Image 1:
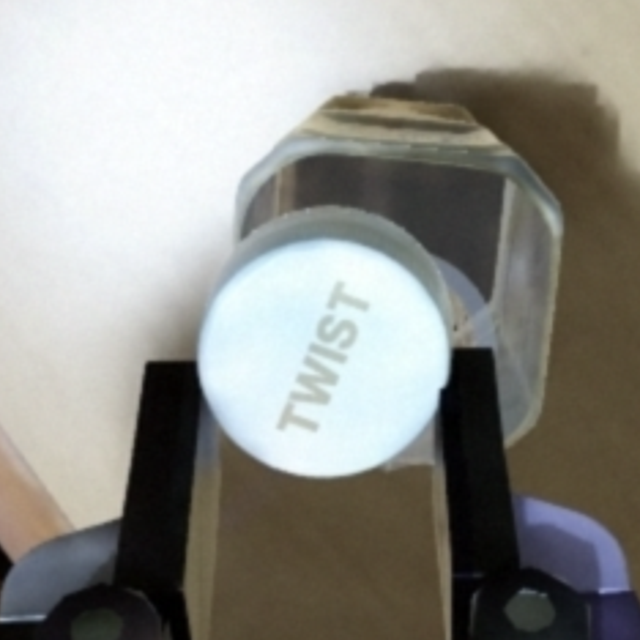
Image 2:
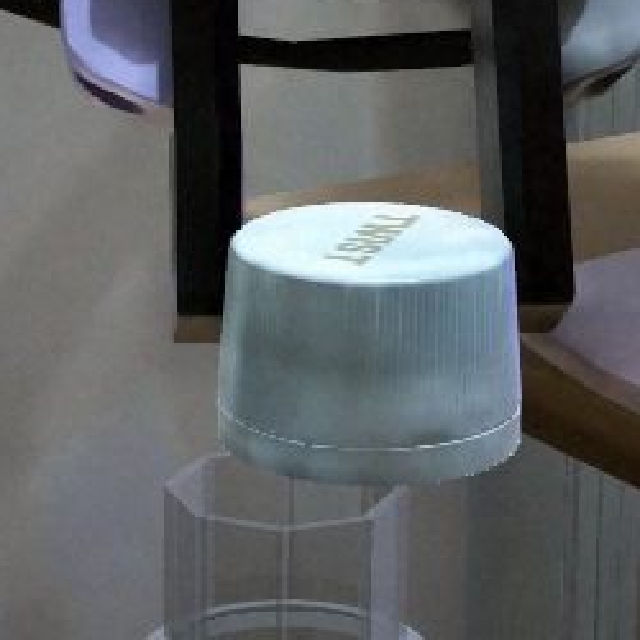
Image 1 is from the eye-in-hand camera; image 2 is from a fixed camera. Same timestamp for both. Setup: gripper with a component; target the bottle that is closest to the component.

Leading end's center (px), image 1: (330, 324)
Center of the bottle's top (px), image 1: (392, 381)
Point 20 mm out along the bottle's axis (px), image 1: (393, 420)
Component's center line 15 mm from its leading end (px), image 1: (325, 350)
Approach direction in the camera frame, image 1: [-0.06, -0.20, 0.98]
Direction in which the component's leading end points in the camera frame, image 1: [-0.05, -0.20, 0.98]
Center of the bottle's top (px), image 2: (287, 486)
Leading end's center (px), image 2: (368, 433)
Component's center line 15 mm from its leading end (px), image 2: (371, 298)
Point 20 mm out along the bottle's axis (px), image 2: (288, 312)
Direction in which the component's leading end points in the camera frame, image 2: [-0.02, 0.97, 0.26]
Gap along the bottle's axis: 9.9 mm
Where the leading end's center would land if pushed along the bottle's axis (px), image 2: (367, 520)
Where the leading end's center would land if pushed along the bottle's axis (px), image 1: (333, 309)

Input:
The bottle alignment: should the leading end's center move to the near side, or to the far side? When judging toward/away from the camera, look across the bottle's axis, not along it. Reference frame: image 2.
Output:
Far side

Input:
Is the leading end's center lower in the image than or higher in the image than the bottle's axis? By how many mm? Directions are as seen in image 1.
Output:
10.5 mm higher

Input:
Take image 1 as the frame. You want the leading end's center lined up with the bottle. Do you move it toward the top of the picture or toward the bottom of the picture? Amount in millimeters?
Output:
10.5 mm down
